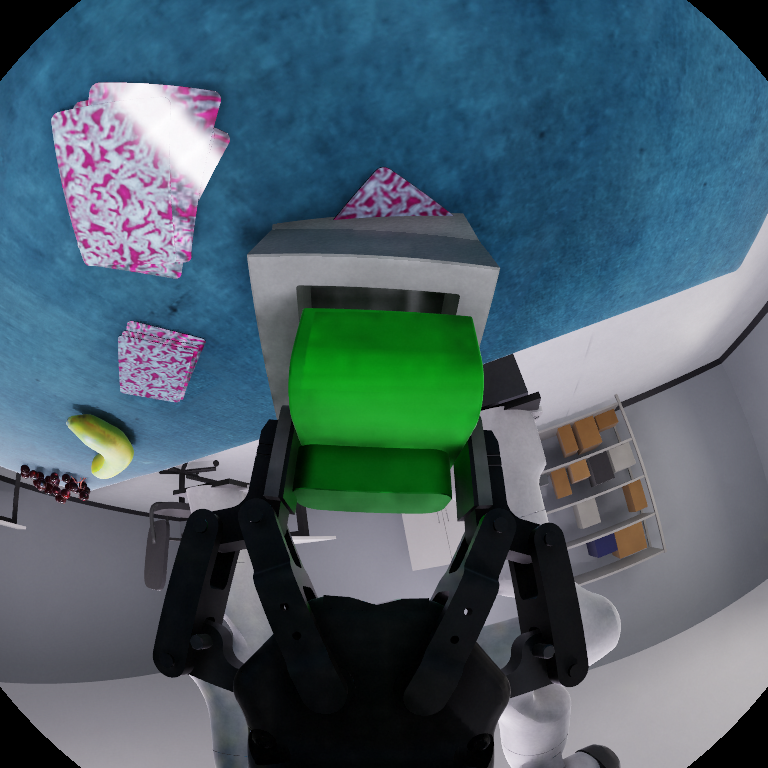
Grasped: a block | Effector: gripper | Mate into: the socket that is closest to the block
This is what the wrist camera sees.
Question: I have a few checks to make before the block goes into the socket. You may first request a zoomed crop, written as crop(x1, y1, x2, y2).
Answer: crop(200, 240, 580, 620)
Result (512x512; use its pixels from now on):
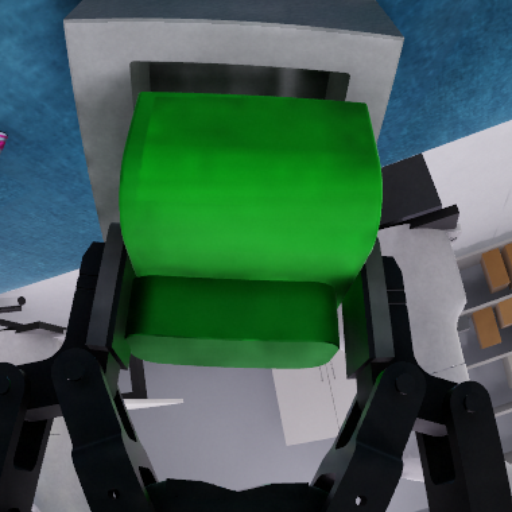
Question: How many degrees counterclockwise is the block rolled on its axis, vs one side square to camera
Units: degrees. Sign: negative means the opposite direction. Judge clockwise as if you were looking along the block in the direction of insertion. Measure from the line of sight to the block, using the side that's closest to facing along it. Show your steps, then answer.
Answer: Across its leading end, its midline runs from [151, 166] to [343, 174]
Square to the camera, that would run from [151, 168] to [344, 172]
So it's rolled about 2° clockwise
Answer: -2
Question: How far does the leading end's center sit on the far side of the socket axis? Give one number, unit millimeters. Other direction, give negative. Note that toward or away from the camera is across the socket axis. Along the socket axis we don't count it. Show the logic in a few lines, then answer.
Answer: Leading end at [247, 170], socket at [234, 156]
Gap along the axis ≈ 7.4 mm
Pushed straight in, it lands at [248, 155]
Its miss has a component of 1.1 px closer to the camera
Scale that way ≈ 2.45 px/mm
Offset = 1.1 / 2.45 = 0.4 mm
Answer: -0.4
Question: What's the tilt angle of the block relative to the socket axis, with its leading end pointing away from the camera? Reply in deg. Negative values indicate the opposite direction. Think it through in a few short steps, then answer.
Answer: Leading end at [247, 170]
50 mm back along its center line: [244, 324]
If it were straight, that would be at [247, 305]
The difference has a component of 22.7 px farther from the camera
At about 2.19 px/mm, that's 22.7 / 2.19 = 10.4 mm
Its back end leans asin(10.4 / 50) = 12° that way, so its leading end points closer to the camera
Answer: -12
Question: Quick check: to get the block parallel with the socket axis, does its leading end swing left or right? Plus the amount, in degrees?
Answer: 1° left
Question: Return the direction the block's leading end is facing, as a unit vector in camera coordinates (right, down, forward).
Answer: [0.02, -0.81, 0.59]
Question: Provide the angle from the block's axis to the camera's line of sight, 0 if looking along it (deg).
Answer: 51
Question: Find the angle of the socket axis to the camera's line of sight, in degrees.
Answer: 37
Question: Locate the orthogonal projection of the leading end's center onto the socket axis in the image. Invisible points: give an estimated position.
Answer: [234, 170]
